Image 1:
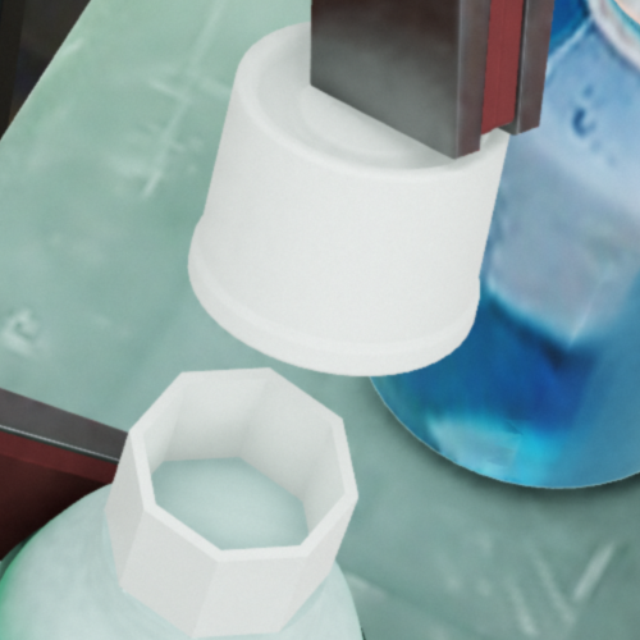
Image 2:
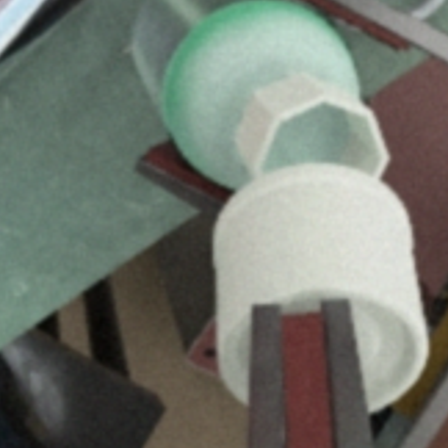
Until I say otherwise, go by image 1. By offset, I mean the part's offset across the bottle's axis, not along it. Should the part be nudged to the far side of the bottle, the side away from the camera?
No
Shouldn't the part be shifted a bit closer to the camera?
Yes
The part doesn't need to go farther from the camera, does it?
No, it doesn't.
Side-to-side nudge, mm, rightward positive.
-2.8 mm
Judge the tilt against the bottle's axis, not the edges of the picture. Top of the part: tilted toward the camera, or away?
Away
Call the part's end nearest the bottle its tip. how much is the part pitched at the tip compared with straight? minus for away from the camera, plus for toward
+21°
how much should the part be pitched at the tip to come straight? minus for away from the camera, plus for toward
-21°
